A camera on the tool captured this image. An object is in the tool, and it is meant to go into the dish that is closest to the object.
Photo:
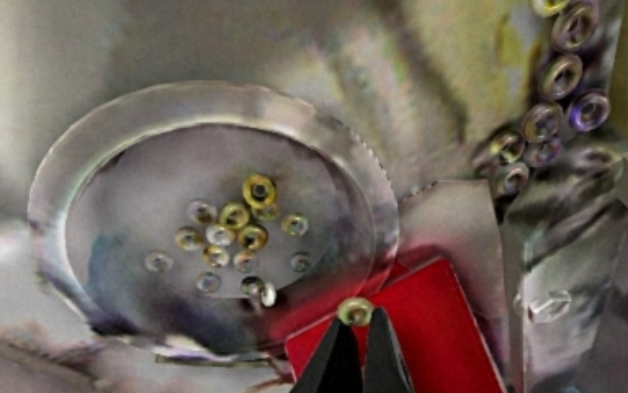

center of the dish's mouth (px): (236, 268)
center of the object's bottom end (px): (356, 307)
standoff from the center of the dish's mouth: 26 mm
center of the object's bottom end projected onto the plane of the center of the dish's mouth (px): (337, 248)
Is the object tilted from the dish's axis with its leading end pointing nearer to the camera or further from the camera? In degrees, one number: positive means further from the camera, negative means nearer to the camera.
1
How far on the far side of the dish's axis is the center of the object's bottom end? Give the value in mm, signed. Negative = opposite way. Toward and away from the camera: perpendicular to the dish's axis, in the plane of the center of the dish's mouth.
-1
